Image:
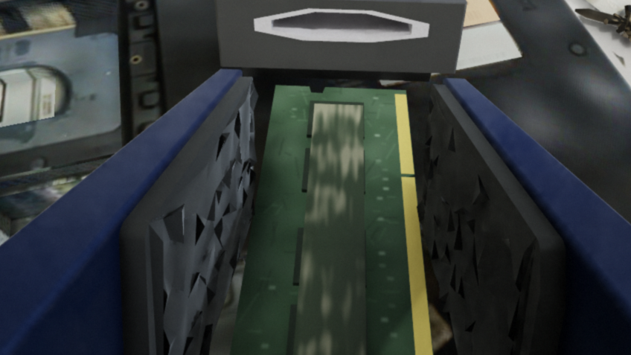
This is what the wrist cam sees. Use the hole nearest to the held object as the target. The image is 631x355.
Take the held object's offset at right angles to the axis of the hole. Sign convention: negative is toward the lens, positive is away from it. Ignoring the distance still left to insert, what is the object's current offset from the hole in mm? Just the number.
9.6

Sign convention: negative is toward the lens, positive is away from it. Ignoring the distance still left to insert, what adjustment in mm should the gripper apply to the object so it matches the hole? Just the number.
-9.6

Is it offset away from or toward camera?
Away

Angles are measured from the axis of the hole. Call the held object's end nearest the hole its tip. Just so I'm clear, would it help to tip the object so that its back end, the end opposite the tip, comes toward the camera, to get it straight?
Yes

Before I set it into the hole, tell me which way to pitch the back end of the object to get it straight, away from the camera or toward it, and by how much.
Toward the camera by 10°
